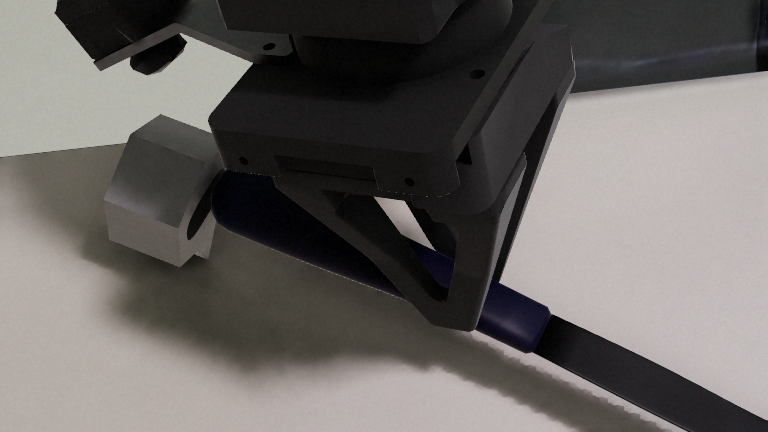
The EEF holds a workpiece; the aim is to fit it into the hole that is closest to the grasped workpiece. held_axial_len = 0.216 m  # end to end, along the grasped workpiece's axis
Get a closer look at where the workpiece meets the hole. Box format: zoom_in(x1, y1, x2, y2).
zoom_in(130, 40, 380, 290)
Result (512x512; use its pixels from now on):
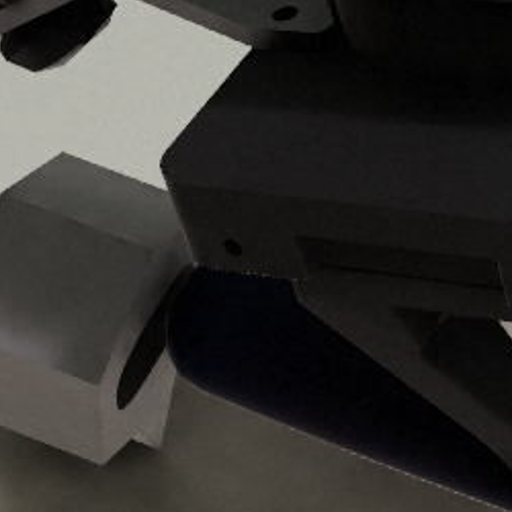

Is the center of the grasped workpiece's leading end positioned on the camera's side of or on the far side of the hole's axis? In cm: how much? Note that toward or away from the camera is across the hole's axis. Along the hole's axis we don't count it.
0.0 cm

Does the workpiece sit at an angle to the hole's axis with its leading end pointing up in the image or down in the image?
Up

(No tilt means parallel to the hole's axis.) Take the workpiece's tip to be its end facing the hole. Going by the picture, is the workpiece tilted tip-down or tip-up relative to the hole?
tip-up

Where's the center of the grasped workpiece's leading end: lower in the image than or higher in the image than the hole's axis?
Higher

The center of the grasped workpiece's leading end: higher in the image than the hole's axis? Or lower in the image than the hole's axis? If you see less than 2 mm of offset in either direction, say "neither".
Higher

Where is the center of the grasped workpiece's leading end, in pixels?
[180, 293]

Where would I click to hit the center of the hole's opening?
[156, 335]

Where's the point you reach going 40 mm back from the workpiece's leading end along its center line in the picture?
[414, 400]

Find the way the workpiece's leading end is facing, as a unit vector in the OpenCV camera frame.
[-0.90, -0.41, 0.14]

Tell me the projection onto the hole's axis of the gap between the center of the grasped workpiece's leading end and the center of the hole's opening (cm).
0.1 cm

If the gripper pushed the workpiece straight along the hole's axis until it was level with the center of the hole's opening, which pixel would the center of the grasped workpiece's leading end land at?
[173, 290]
